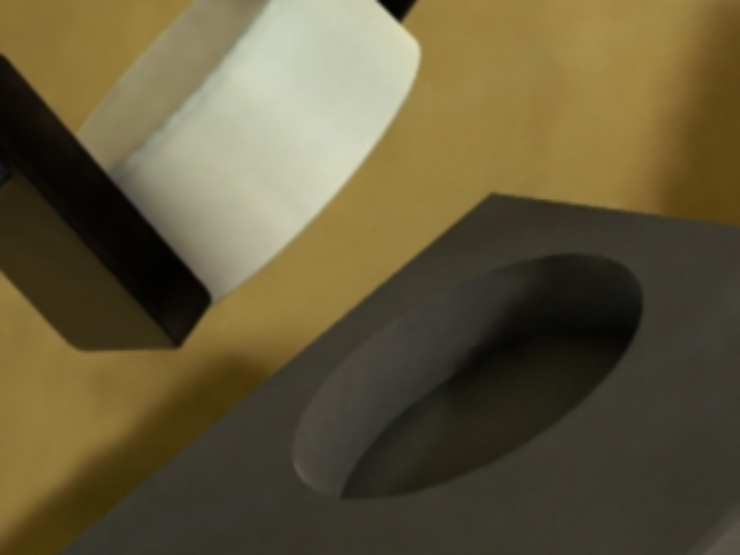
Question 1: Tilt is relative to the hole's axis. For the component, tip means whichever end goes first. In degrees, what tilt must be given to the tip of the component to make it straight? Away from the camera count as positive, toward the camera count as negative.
+5°
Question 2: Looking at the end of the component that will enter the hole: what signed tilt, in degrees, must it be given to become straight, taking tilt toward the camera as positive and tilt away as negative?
-5°
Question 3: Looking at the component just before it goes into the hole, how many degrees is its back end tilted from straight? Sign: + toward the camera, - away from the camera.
-5°
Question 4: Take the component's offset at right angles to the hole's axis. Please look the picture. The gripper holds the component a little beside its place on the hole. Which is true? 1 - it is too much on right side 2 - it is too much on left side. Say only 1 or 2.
2
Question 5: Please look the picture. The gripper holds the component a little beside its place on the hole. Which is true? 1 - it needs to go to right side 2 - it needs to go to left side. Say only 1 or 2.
1
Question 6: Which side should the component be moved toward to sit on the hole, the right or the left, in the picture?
right
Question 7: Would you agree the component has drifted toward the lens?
No
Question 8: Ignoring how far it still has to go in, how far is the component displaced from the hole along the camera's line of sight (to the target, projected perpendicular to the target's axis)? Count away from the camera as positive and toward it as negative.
+11.7 mm
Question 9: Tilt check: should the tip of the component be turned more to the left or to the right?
left
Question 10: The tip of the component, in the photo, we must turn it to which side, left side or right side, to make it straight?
left
